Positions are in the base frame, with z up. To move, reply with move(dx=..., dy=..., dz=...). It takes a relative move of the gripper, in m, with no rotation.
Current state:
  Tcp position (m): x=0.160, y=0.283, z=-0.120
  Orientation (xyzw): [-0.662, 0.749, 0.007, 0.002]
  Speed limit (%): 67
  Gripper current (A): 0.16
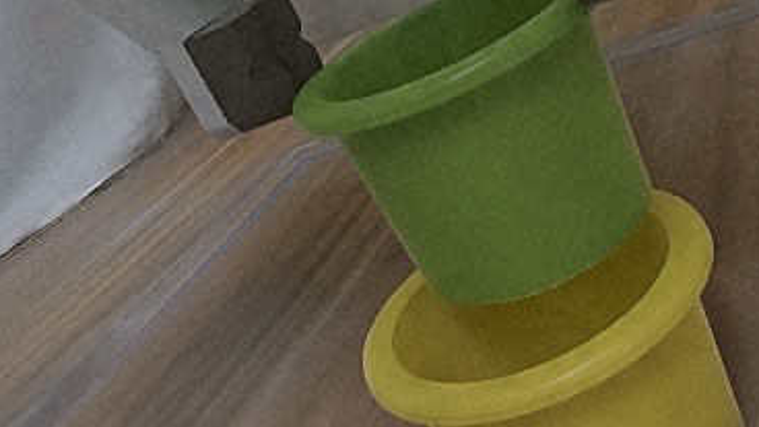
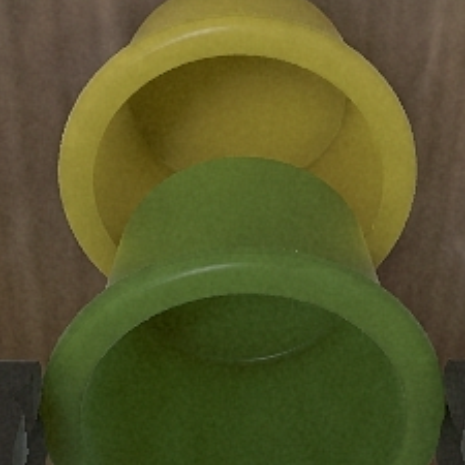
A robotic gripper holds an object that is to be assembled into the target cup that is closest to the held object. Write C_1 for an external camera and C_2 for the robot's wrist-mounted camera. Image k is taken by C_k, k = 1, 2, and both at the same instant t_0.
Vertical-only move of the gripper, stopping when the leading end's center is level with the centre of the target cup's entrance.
move(dx=0.000, dy=0.000, dz=-0.001)
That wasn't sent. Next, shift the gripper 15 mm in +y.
move(dx=0.000, dy=0.015, dz=0.000)
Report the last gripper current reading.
0.16 A
